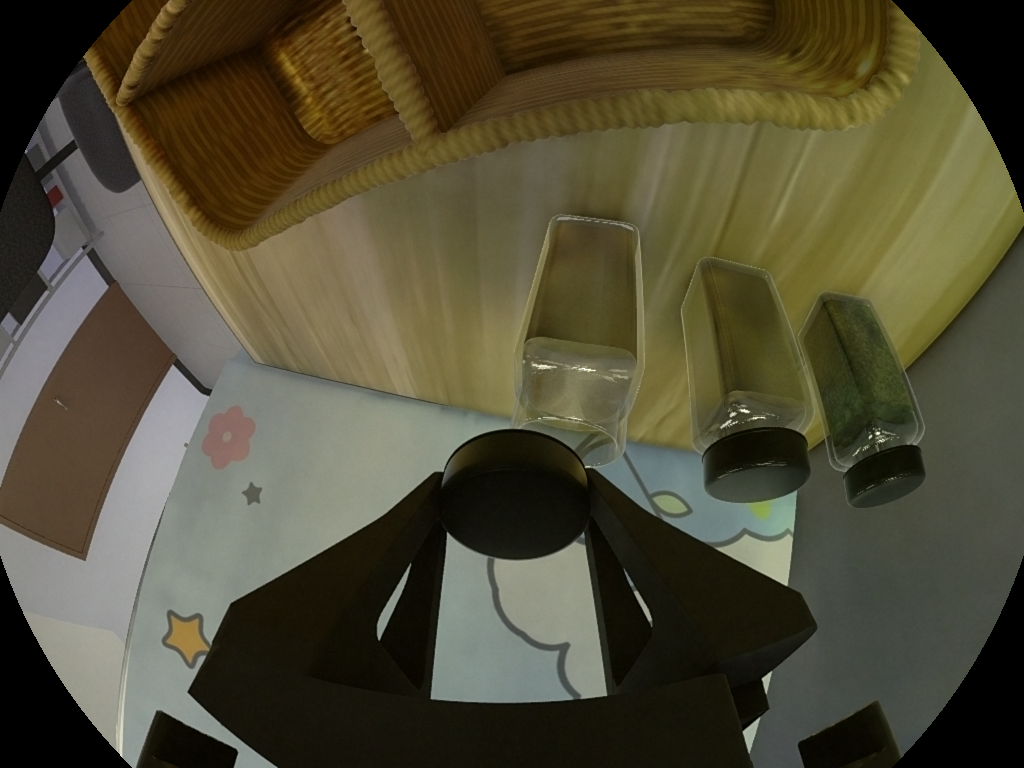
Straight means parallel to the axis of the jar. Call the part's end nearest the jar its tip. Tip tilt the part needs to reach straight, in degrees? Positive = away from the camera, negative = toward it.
-27.6°
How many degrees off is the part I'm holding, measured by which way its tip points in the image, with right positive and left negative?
-8.3°
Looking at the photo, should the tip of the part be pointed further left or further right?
It should be pointed further right.
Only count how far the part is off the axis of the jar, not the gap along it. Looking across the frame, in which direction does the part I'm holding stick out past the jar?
To the left.
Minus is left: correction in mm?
13 mm
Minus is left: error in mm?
-13 mm
